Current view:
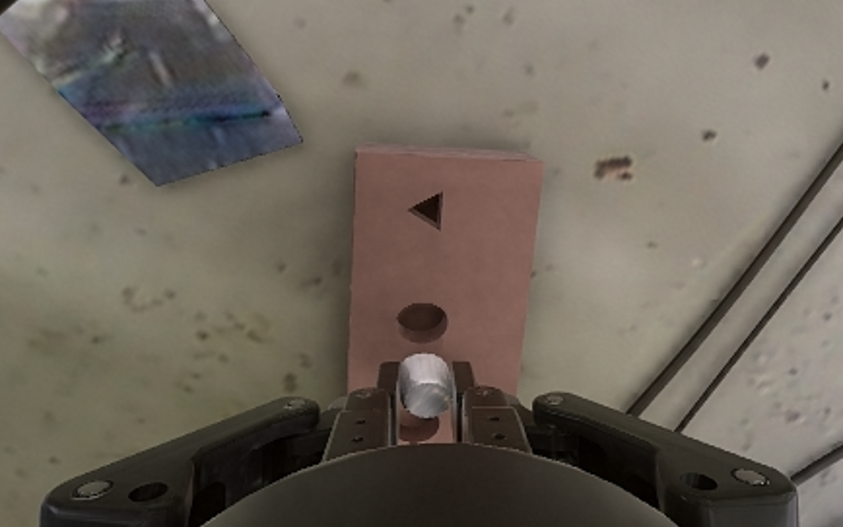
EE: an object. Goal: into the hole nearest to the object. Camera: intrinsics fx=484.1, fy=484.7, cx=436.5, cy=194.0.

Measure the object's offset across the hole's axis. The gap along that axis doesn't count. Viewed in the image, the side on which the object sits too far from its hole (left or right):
Left

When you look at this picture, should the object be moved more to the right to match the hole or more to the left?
right

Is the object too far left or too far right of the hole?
left

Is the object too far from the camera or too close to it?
Too far from the camera, by 10.4 mm.

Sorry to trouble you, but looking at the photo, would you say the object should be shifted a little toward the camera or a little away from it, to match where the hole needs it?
toward
